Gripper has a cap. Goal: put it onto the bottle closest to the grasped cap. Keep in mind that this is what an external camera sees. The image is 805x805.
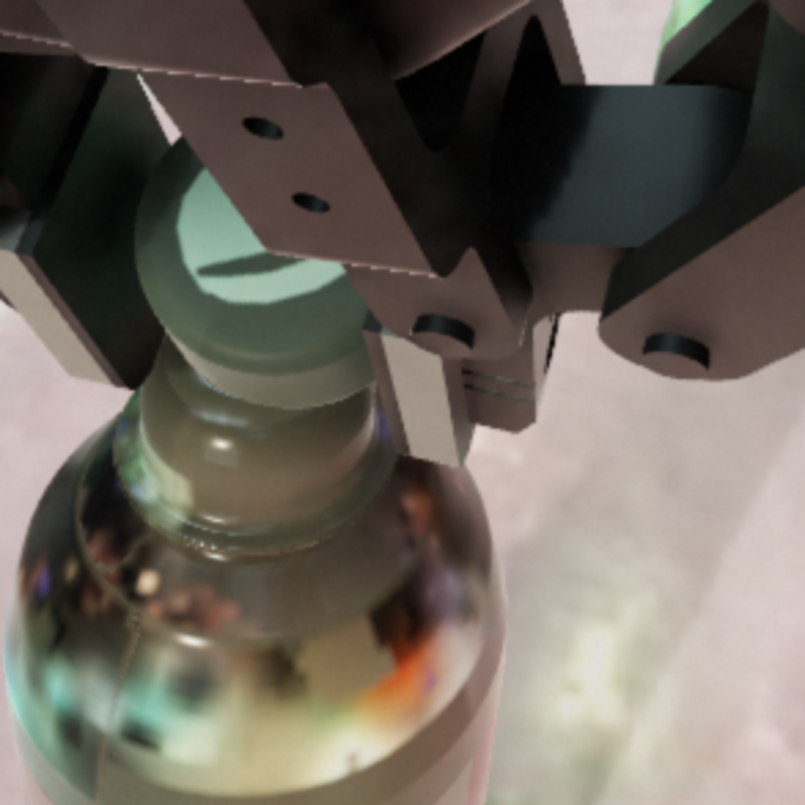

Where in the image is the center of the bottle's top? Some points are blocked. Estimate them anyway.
(257, 350)
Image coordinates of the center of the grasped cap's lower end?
(300, 274)
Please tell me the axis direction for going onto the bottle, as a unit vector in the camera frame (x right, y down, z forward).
[-0.06, 0.80, 0.59]
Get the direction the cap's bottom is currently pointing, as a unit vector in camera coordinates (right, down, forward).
[0.07, 0.47, 0.88]
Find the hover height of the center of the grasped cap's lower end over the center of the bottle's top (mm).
13
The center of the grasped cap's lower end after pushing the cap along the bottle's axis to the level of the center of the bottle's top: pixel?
(300, 362)
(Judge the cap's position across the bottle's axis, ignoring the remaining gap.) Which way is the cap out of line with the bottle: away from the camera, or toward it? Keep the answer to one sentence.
It is out of line toward the camera.
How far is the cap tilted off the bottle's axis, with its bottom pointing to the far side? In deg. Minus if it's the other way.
+24.7
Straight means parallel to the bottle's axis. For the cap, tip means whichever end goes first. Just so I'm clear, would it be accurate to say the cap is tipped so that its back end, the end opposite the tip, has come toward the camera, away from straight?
Yes
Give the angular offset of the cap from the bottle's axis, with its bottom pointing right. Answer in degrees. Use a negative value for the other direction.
+10.1
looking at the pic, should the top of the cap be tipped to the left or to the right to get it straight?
right
